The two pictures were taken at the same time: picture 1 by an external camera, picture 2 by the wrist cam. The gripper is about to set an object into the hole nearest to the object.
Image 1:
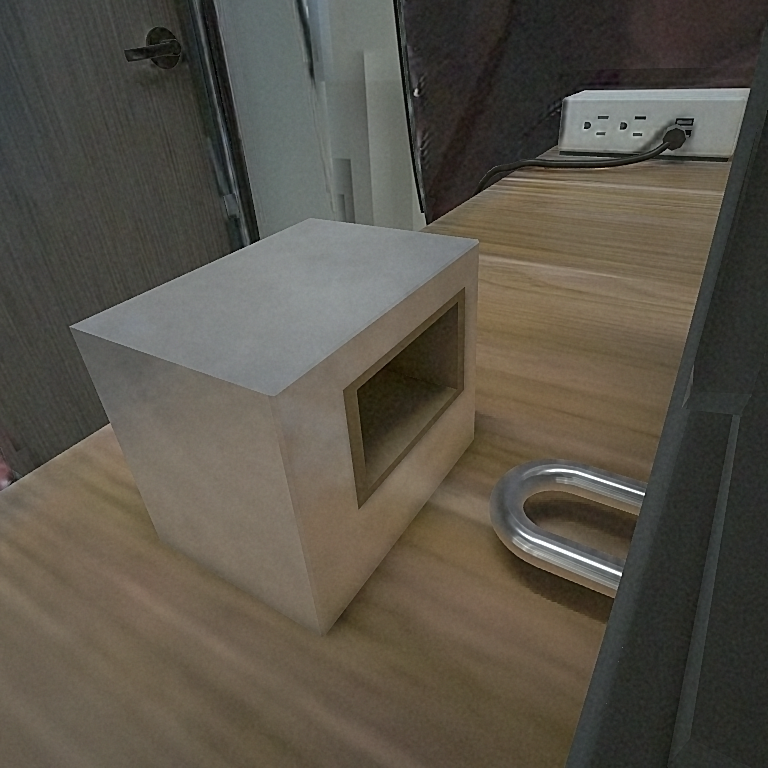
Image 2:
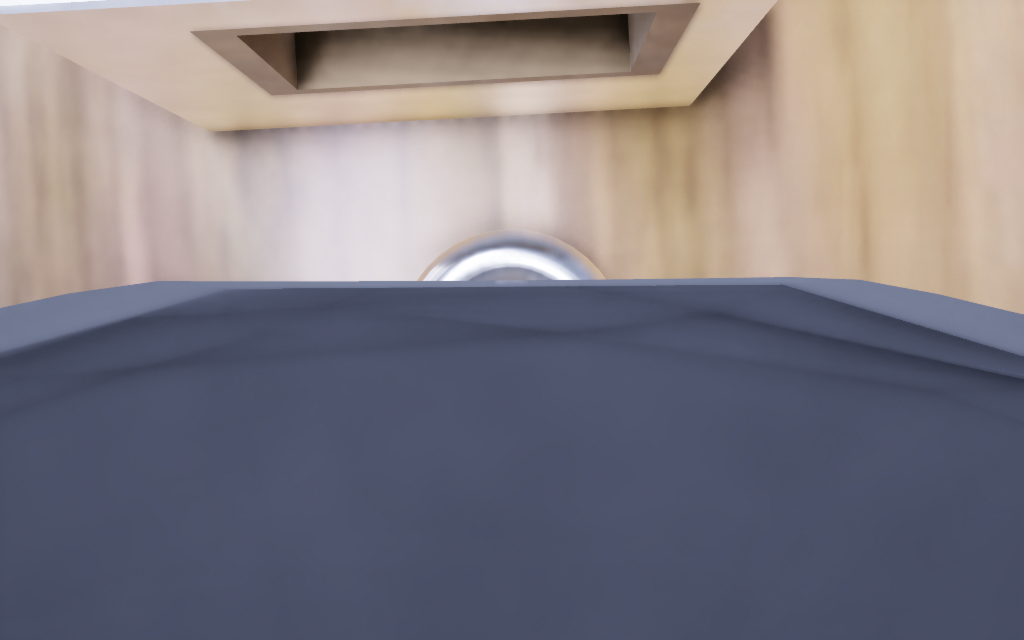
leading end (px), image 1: (494, 488)
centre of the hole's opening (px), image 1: (415, 389)
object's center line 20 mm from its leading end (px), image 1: (575, 516)
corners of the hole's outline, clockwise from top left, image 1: (356, 390), (457, 301), (457, 389), (368, 489)
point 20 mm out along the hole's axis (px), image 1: (496, 413)
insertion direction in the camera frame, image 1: [-0.84, -0.25, 0.48]
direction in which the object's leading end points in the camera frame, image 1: [-0.84, -0.24, 0.48]
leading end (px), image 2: (505, 229)
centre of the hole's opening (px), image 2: (455, 55)
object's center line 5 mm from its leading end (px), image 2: (507, 263)
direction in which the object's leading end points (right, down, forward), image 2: [-0.05, -1.00, -0.01]
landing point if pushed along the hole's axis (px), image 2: (498, 99)
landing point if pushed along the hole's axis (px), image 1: (427, 464)
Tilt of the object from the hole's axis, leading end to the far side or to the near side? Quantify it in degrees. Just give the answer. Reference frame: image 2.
0 degrees
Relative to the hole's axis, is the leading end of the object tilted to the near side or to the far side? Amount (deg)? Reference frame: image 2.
0 degrees
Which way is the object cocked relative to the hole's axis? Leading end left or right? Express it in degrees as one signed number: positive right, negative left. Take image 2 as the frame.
0
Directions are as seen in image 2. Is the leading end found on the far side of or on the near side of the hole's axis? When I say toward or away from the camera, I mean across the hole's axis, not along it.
far side
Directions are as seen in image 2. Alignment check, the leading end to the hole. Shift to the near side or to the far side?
near side
